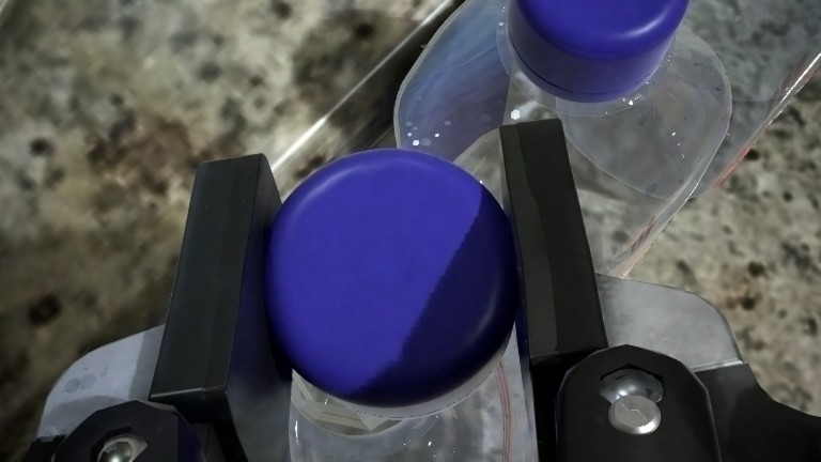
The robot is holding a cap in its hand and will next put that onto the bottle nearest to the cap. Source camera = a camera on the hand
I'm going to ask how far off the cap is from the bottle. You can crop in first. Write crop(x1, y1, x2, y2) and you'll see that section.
crop(150, 12, 600, 462)
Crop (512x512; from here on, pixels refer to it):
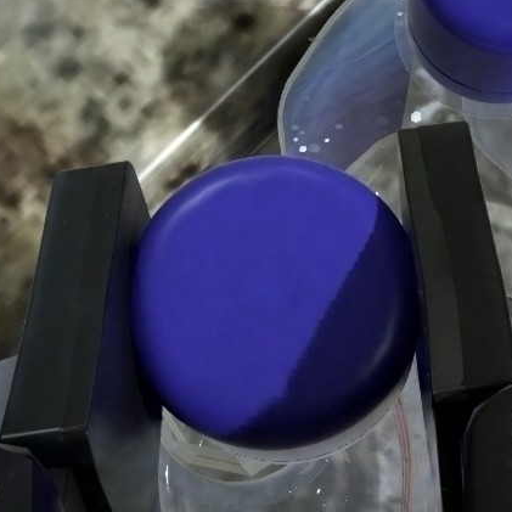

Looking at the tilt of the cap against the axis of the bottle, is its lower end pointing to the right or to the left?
right

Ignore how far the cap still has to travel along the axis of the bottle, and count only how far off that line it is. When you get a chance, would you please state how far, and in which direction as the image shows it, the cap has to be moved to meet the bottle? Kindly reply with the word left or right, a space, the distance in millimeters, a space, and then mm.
left 8.5 mm

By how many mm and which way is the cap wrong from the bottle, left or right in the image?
8.5 mm right

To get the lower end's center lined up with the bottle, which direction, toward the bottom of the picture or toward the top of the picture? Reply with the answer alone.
down

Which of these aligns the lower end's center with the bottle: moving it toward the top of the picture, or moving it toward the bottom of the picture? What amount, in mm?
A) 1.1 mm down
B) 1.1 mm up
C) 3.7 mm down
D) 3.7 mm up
A

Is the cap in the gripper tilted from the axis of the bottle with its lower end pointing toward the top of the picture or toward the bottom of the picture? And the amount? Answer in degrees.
up, 0.9 degrees

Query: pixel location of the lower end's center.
(284, 331)

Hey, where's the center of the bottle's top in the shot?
(225, 373)

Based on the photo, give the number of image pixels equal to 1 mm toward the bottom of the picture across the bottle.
7.6

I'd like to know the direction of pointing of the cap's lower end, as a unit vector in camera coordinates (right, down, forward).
[0.06, 0.27, 0.96]

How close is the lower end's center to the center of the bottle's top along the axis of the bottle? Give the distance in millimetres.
Hard to tell from nearly end-on: probably 14 to 29 mm. A look from the side would help.

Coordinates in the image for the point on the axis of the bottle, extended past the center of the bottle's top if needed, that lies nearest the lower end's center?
(208, 342)

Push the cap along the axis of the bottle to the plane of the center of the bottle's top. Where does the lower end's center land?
(291, 364)

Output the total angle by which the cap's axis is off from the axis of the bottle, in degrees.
1.9 degrees
